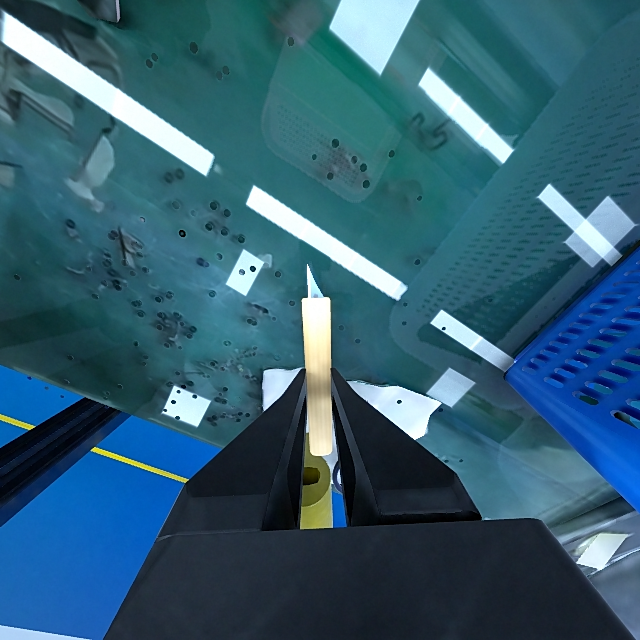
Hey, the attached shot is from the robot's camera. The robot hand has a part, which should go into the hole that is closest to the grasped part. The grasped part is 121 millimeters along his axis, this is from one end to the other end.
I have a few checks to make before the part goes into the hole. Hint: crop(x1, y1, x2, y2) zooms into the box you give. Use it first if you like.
crop(250, 340, 420, 510)
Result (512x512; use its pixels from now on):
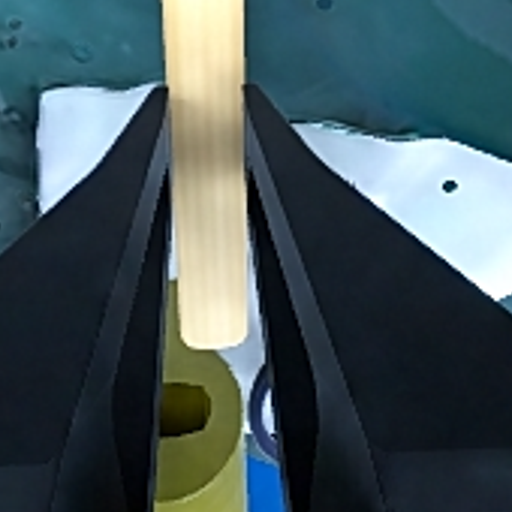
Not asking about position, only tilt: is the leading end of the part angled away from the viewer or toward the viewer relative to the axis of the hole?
Toward
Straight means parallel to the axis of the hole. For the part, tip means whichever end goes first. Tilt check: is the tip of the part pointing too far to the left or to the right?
left
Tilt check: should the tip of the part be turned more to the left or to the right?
right
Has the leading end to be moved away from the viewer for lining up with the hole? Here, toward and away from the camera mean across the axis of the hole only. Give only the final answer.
Yes
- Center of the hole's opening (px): x=169, y=409
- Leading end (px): x=214, y=338
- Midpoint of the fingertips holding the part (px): x=206, y=107
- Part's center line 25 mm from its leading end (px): x=211, y=242
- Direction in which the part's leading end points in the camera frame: [0.03, 0.97, 0.23]
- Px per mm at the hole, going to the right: 4.2
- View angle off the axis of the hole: 32°
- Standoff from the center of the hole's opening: 26.1 mm
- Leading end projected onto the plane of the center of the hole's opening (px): x=219, y=417
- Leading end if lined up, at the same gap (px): x=160, y=330
